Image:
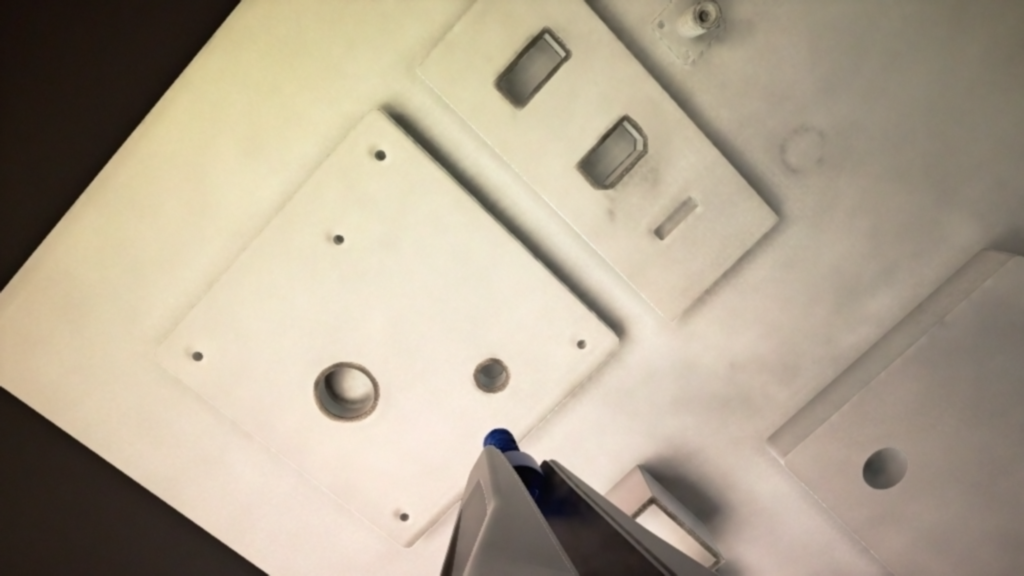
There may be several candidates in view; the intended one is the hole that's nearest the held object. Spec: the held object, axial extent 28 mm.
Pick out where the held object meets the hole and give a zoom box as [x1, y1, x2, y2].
[370, 300, 580, 510]
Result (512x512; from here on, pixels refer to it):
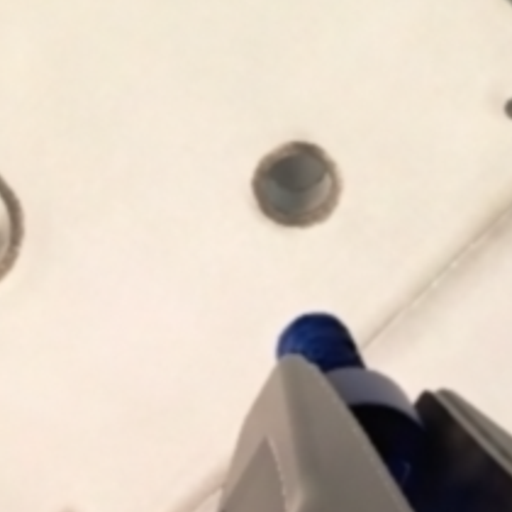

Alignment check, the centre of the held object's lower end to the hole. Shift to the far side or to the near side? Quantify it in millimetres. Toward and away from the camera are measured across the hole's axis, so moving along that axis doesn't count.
4.6 mm to the far side

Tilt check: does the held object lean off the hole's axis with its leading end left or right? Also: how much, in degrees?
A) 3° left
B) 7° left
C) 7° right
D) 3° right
B

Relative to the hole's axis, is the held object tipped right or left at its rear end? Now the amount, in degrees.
7° right

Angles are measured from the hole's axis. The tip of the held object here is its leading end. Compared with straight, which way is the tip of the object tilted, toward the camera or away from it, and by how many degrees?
Away from the camera, 7°

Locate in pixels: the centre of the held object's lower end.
[313, 347]

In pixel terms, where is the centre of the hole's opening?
[297, 185]

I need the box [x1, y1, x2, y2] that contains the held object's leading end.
[274, 310, 351, 384]

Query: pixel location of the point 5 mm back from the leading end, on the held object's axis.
[321, 366]

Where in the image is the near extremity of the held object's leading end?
[309, 309]

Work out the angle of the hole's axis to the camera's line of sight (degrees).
23

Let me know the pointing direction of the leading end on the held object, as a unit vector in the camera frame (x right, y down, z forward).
[-0.17, -0.12, 0.98]

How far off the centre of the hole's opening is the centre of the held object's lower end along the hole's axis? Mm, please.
53.4 mm

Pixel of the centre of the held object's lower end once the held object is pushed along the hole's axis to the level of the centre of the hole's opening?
[296, 154]
